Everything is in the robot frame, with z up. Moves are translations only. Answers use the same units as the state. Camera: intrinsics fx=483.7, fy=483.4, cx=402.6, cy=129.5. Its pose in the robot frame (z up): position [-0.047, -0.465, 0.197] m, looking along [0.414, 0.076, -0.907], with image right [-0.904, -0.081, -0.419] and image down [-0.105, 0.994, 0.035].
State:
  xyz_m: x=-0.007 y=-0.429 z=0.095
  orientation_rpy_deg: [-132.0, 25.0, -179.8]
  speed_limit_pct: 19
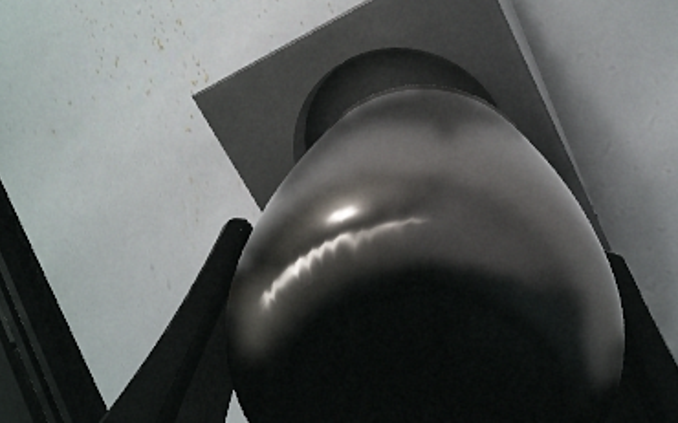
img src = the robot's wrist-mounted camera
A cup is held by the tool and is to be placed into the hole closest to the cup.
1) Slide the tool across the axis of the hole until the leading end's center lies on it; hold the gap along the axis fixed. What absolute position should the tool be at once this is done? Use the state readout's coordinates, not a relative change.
x=0.002 y=-0.434 z=0.099
